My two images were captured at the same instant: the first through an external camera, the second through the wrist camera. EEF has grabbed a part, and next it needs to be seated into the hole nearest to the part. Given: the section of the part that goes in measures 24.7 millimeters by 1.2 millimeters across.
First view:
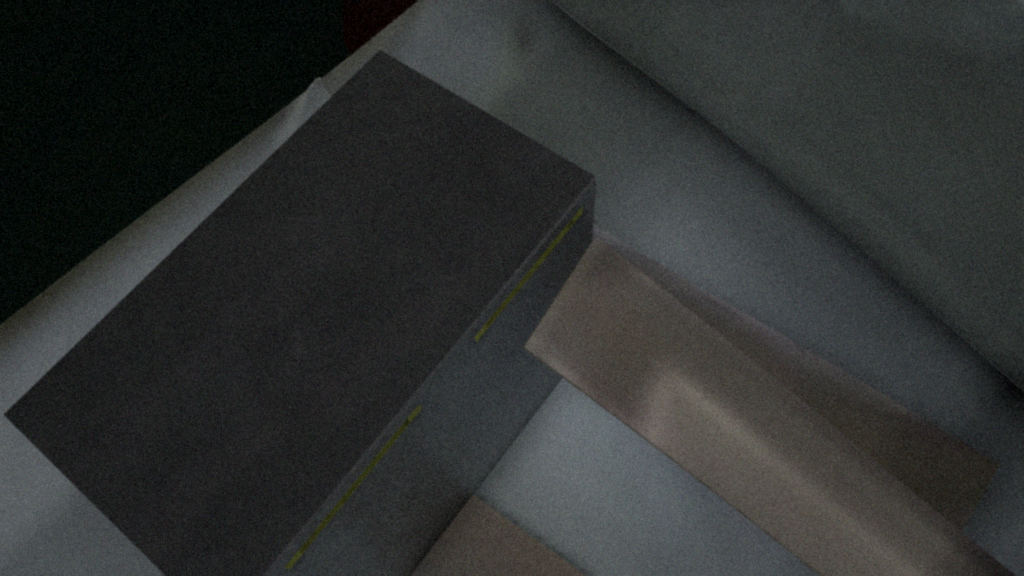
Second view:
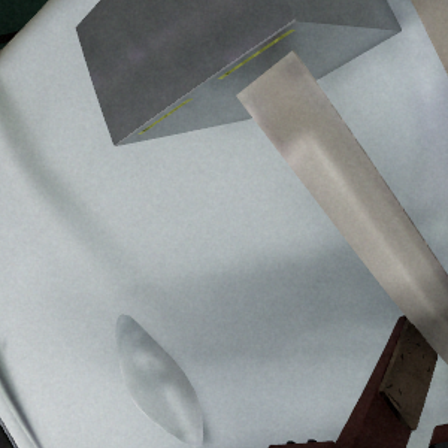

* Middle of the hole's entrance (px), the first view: (530, 272)
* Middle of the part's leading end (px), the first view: (557, 288)
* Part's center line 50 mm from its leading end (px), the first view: (781, 459)
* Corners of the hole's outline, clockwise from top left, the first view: (573, 218), (573, 223), (486, 328), (485, 324)
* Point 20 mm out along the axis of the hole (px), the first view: (625, 334)
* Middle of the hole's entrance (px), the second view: (254, 55)
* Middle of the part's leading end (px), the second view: (262, 71)
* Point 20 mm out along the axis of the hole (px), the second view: (280, 116)
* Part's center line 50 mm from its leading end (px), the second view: (358, 200)
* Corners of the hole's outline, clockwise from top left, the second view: (223, 75), (283, 34), (287, 34), (227, 74)
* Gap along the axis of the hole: 5.6 mm
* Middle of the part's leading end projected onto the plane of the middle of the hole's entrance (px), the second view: (255, 55)
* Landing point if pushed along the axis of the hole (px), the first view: (531, 271)

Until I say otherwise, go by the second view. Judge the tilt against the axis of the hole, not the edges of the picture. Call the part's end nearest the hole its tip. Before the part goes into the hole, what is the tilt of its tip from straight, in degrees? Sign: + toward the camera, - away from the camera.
+15°

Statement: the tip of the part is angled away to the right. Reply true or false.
false

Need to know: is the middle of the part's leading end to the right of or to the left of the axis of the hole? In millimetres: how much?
Right, 0.3 mm
